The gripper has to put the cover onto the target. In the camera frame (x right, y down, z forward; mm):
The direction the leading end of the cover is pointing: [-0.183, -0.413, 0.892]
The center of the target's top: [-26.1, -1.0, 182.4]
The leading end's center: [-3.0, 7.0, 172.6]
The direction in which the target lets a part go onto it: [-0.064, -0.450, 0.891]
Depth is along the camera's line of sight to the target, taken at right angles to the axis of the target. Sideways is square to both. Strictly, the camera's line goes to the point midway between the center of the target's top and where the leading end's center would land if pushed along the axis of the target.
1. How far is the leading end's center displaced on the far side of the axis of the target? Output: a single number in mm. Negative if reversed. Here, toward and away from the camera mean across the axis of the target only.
1.5
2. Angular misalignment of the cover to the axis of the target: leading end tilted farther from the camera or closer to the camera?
Farther
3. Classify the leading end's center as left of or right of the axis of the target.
Right
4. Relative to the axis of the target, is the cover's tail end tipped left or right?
Right
